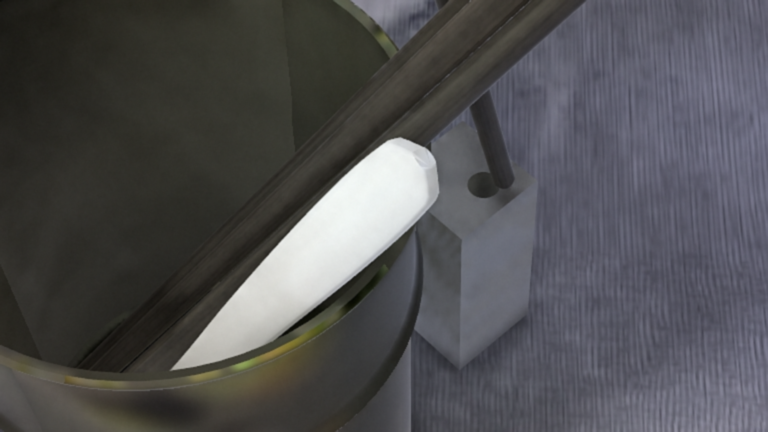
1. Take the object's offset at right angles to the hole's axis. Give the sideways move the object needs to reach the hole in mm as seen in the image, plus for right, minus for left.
-4.2 mm

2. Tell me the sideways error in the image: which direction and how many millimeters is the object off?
Right, 4.2 mm

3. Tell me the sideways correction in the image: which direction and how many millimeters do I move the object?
Left, 4.2 mm

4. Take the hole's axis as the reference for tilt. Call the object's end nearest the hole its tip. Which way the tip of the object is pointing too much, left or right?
It points too much to the right.
